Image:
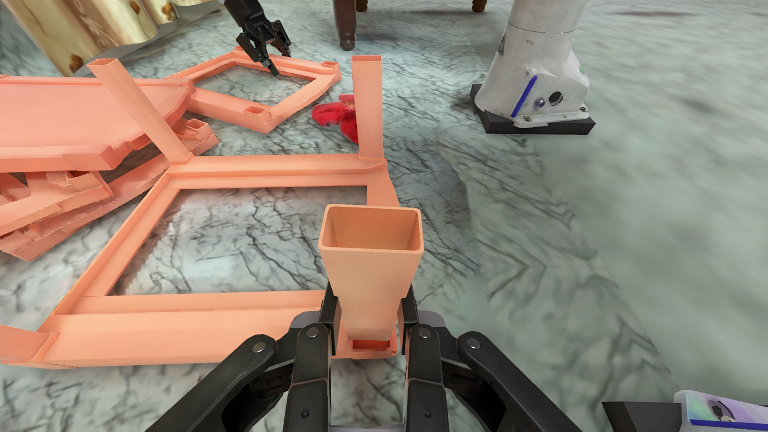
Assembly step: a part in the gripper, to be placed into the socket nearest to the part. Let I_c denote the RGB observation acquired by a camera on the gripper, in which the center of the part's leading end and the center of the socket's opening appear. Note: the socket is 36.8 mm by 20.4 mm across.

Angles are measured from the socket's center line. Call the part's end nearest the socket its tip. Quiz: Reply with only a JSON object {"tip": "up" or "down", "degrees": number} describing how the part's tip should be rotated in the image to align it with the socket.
{"tip": "down", "degrees": 2}

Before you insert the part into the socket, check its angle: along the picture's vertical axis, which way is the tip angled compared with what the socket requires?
Up

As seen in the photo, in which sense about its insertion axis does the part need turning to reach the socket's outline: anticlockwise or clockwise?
anticlockwise

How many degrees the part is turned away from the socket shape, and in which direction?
3° clockwise

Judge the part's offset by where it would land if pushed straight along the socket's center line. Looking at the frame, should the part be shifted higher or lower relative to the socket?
Lower

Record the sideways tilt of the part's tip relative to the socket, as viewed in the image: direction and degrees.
Left, 3°

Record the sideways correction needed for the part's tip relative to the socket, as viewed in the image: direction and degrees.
Right, 3°

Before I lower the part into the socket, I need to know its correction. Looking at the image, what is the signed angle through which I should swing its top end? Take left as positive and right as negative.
3°
